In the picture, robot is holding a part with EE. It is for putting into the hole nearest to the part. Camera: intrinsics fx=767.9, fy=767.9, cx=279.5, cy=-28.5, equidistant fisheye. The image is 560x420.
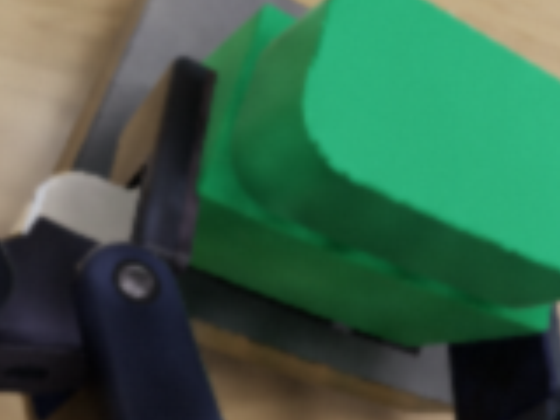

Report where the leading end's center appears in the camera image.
[297, 223]

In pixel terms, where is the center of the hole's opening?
[309, 230]

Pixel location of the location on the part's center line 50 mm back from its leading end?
[470, 159]

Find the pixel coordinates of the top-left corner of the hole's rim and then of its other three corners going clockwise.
[190, 86], [449, 214], [419, 357], [129, 243]

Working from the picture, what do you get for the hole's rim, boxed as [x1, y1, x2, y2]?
[129, 86, 449, 357]

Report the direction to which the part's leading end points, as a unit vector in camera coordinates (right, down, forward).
[-0.46, 0.44, 0.78]

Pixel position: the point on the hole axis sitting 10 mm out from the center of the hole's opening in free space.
[336, 222]

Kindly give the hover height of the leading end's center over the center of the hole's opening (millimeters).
3 mm

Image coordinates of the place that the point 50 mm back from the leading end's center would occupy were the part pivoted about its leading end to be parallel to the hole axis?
[474, 161]

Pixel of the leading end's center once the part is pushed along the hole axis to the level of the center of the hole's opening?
[289, 225]

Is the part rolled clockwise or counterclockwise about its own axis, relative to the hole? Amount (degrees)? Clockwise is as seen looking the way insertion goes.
counterclockwise, 0.3°

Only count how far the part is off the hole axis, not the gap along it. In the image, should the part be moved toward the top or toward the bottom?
Bottom

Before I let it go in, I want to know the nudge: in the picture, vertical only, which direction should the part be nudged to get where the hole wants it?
Down

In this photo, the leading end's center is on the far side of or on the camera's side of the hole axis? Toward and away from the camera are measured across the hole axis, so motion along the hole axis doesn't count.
camera's side

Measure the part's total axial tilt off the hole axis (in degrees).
0.7°
